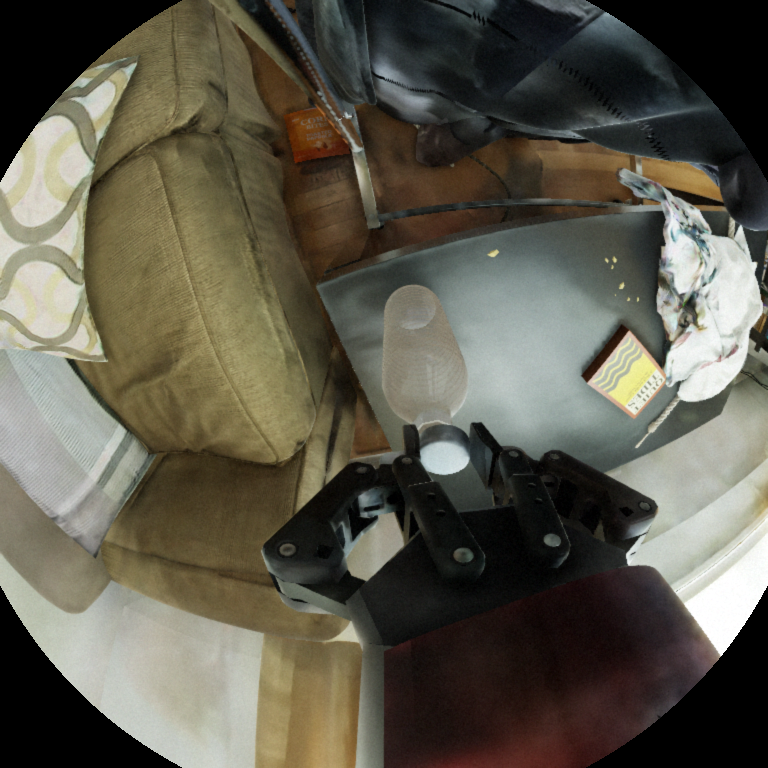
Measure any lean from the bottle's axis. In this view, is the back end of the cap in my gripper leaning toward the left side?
Yes

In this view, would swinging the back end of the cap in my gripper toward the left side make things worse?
Yes

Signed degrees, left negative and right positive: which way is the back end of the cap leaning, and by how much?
-11°

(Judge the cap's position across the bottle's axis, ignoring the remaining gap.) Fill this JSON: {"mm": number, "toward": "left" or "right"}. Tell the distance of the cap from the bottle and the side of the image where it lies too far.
{"mm": 5.1, "toward": "right"}

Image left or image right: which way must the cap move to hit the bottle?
Image left

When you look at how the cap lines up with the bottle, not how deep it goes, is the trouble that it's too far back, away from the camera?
Yes
